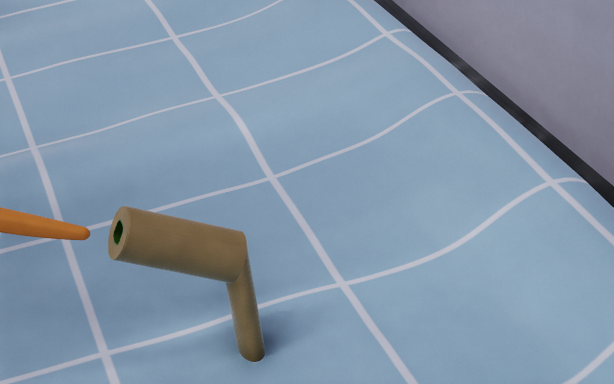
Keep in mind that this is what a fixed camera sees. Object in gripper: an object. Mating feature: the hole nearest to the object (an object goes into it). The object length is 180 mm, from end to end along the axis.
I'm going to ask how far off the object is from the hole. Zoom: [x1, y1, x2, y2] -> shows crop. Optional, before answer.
[0, 150, 150, 300]
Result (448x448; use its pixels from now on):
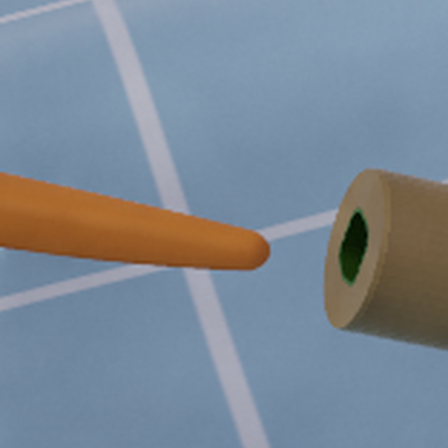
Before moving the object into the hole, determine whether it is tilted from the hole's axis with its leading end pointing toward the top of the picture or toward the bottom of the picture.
up
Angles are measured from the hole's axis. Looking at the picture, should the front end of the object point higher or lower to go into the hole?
lower
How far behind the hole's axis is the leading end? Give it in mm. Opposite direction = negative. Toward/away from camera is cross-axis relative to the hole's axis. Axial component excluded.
1.2
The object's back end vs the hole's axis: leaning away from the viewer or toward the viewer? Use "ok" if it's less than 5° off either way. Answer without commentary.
away
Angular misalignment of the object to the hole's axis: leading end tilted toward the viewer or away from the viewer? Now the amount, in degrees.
toward, 11.5°
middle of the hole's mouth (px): (353, 248)
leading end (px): (270, 254)
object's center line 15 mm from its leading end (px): (114, 227)
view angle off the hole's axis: 71.7°
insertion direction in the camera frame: [0.88, 0.21, 0.43]
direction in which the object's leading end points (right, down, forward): [0.95, 0.18, 0.25]
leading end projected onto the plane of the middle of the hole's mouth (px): (344, 270)
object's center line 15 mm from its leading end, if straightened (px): (120, 224)
